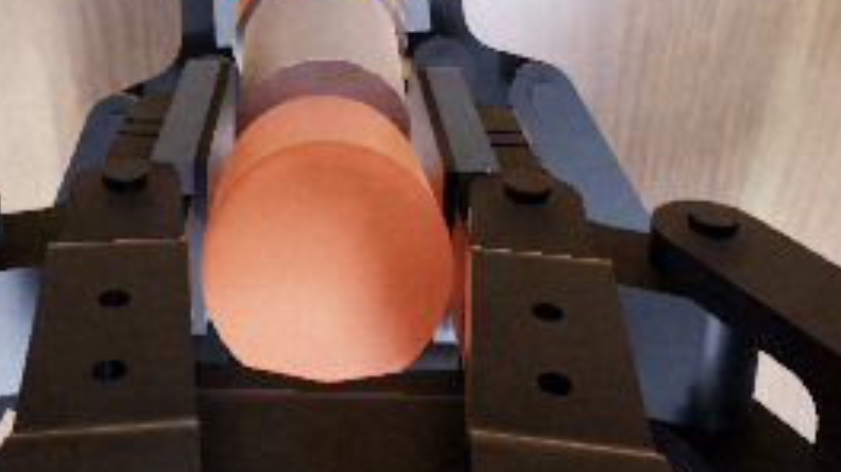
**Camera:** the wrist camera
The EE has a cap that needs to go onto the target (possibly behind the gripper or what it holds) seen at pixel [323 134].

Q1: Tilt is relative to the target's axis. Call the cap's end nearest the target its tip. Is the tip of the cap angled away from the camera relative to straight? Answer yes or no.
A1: yes

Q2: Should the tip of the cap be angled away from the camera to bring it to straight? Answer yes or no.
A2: no

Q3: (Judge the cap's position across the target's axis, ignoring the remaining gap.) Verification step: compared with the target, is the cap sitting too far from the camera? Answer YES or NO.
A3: YES

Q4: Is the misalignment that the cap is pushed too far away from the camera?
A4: Yes

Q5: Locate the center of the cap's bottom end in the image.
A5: x=322, y=198

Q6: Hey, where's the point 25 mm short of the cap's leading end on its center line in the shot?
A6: x=326, y=259

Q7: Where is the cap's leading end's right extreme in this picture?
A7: x=424, y=194

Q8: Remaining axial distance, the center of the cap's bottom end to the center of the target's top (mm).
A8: 7.9 mm

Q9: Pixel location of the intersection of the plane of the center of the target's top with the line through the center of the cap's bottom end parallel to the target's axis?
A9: x=320, y=161

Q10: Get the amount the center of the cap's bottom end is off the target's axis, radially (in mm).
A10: 4.5 mm
